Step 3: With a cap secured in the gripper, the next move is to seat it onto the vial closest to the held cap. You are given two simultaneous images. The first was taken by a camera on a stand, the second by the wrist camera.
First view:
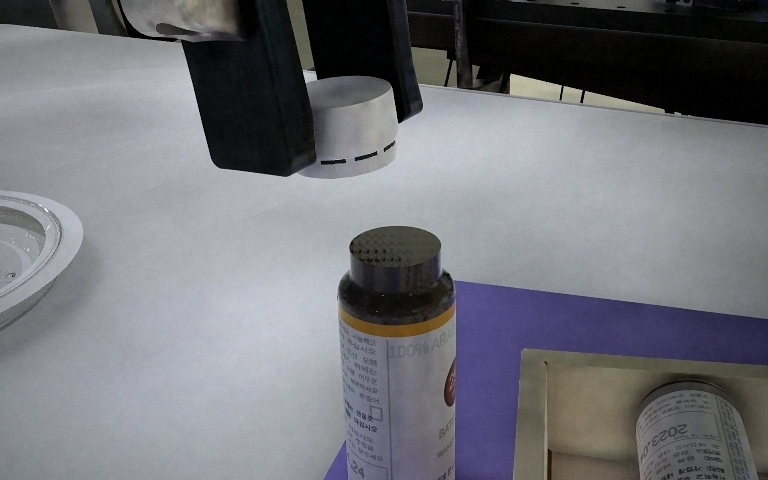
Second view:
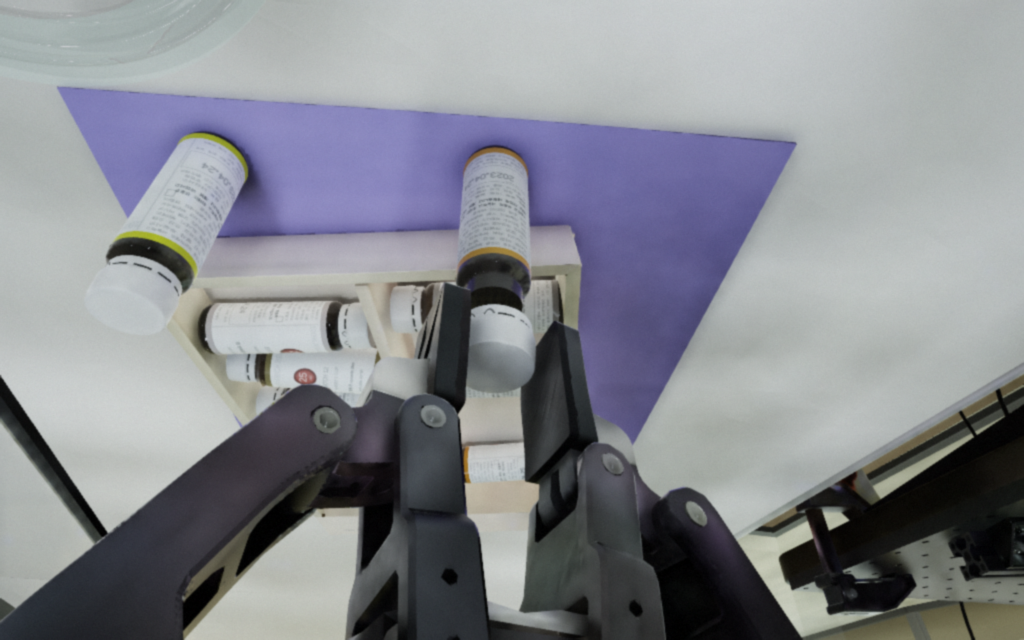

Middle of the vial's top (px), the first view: (395, 245)
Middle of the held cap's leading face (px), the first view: (344, 159)
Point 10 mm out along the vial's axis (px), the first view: (393, 198)
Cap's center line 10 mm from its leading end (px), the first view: (337, 109)
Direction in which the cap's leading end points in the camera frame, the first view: [0.11, 0.90, 0.43]
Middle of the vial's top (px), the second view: (492, 306)
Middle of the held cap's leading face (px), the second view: (494, 331)
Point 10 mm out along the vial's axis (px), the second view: (492, 332)
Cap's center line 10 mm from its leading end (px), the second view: (494, 358)
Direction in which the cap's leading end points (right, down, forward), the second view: [0.00, -0.72, 0.70]
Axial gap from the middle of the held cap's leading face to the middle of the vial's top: 17.3 mm
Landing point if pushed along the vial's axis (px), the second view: (495, 285)
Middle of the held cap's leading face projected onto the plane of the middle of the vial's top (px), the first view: (349, 239)
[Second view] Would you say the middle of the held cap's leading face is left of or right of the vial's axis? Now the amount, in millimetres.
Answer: Right, 0.7 mm
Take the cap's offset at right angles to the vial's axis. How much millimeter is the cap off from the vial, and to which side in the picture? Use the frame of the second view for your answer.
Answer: 0.7 mm to the right
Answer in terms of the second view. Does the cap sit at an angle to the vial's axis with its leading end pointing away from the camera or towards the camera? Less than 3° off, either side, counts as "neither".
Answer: Away
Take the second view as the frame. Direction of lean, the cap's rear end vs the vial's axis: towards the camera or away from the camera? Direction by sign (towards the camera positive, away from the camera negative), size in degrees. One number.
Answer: 4.2
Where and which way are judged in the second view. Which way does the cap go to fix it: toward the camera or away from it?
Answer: Away from the camera, 9.7 mm.
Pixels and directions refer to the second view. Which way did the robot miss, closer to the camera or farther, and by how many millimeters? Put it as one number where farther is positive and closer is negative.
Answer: -9.7 mm
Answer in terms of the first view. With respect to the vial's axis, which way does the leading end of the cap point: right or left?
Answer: Right
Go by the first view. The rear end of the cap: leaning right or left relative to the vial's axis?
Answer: Left
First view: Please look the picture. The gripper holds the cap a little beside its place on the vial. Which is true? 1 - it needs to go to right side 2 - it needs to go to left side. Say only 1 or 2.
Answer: 1
